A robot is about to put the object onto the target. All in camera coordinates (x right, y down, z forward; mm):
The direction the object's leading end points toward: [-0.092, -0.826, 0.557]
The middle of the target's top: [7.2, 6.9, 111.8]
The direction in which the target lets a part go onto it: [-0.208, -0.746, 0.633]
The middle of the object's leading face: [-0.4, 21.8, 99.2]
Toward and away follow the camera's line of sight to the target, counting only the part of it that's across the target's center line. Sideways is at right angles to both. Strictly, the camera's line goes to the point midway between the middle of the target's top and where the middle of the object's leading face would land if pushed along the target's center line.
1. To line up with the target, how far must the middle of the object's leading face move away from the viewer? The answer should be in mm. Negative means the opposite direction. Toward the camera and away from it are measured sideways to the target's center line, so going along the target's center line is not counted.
1.9

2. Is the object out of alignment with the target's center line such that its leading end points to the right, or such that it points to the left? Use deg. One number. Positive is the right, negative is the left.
8

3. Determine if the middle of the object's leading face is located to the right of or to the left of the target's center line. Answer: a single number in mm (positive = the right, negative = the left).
-11.3

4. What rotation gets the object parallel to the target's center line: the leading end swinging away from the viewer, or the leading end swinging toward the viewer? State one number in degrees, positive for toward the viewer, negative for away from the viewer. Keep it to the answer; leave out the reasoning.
-5
